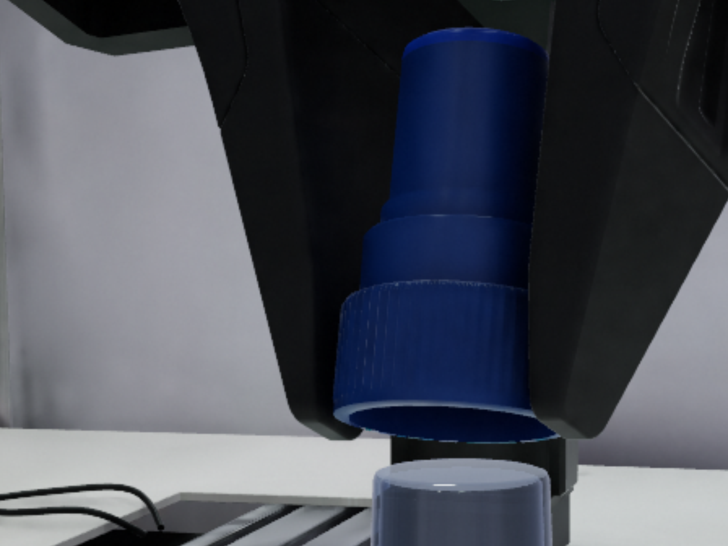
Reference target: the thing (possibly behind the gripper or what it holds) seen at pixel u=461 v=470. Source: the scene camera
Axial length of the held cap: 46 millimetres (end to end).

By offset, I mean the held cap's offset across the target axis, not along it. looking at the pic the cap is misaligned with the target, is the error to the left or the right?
to the left

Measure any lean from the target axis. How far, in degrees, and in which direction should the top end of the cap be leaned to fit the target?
3.6° to the left

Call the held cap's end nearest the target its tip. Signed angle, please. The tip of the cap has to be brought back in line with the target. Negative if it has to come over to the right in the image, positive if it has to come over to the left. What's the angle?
-3.6°

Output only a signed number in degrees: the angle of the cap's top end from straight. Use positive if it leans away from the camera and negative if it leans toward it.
16.8

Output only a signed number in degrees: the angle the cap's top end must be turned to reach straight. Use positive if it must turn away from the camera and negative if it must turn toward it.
-16.8

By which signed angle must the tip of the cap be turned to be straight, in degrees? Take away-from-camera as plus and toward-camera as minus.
+16.8°
